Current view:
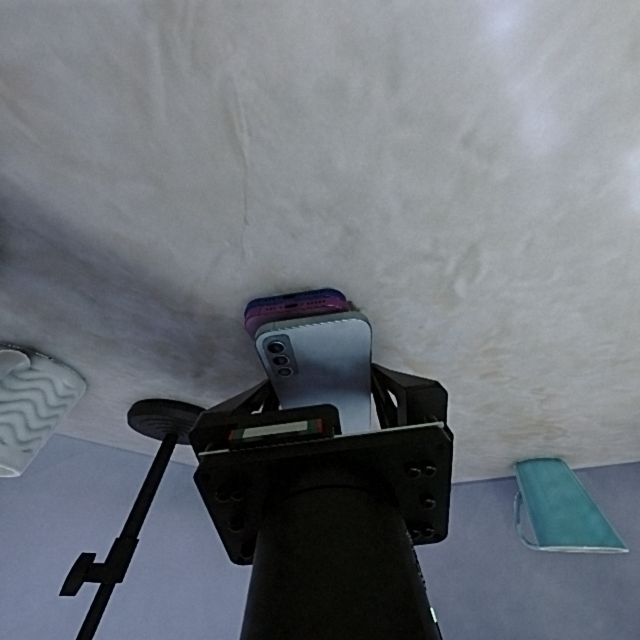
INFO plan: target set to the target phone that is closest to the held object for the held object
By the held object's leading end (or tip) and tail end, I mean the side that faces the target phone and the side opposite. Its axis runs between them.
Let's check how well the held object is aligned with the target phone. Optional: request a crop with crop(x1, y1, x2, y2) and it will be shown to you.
crop(180, 210, 420, 450)
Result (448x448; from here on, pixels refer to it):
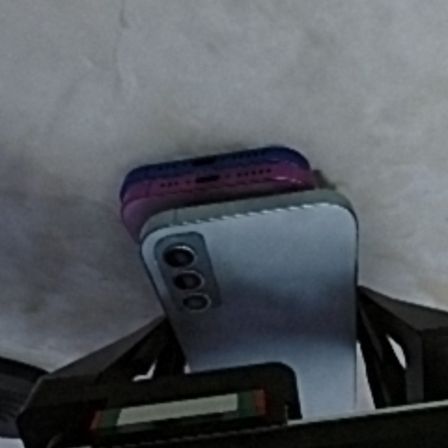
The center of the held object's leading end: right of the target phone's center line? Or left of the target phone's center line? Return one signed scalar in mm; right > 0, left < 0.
6
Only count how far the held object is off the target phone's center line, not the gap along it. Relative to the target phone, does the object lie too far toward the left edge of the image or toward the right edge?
It lies too far toward the right edge.
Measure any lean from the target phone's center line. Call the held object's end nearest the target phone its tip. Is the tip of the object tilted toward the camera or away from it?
away
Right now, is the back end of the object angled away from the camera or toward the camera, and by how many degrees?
Toward the camera, 5.6 degrees
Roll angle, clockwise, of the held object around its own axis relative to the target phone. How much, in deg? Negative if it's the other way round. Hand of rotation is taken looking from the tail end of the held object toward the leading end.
5.6
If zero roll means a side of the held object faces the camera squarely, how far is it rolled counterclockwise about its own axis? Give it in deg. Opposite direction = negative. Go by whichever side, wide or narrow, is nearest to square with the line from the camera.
3.6
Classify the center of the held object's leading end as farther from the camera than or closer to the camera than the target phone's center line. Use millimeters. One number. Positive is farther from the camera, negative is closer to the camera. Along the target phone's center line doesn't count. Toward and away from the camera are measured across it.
-1
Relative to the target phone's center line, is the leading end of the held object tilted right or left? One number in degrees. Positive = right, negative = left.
-6.2
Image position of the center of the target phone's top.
(256,306)
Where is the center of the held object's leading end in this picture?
(268,330)
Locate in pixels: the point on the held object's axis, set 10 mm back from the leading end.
(270,351)
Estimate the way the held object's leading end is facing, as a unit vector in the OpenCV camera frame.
[-0.07, -0.65, 0.75]
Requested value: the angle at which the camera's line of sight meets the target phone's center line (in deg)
58.6
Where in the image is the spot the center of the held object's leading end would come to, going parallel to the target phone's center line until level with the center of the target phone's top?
(269,305)
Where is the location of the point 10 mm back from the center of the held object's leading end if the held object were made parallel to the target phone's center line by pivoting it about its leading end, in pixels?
(267,352)
